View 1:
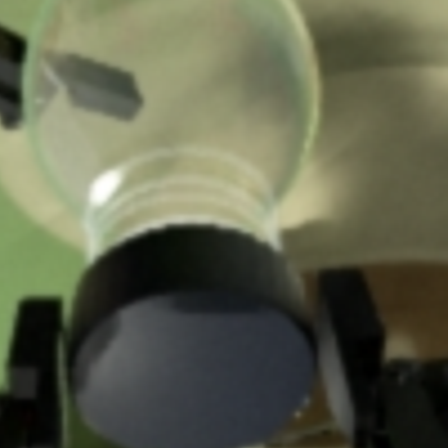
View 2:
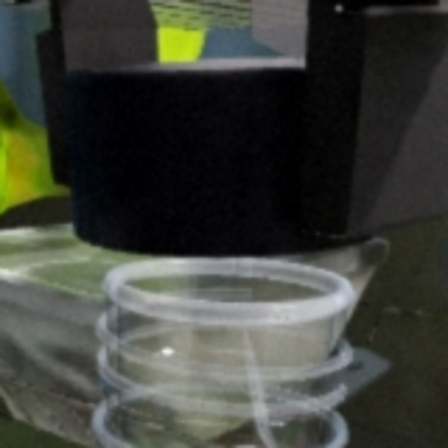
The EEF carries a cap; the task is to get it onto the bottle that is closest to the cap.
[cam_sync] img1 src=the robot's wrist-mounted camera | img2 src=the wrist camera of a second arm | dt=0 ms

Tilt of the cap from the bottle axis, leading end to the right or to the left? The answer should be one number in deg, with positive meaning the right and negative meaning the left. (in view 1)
0
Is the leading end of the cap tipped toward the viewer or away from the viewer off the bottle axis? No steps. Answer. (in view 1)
away
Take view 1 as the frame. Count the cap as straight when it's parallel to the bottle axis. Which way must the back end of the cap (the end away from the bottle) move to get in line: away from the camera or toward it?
Away from the camera
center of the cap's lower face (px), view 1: (188, 315)
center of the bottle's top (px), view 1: (187, 291)
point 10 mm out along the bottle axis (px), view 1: (191, 328)
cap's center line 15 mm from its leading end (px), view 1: (192, 370)
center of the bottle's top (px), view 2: (227, 276)
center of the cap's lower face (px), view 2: (230, 224)
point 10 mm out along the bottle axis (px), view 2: (231, 195)
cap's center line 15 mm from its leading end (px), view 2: (231, 92)
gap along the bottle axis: 6.6 mm
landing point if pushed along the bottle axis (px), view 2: (227, 277)
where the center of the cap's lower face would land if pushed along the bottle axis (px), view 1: (186, 291)
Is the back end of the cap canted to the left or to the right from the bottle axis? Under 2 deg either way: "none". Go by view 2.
left
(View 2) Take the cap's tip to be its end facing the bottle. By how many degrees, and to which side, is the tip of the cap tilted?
3° to the right
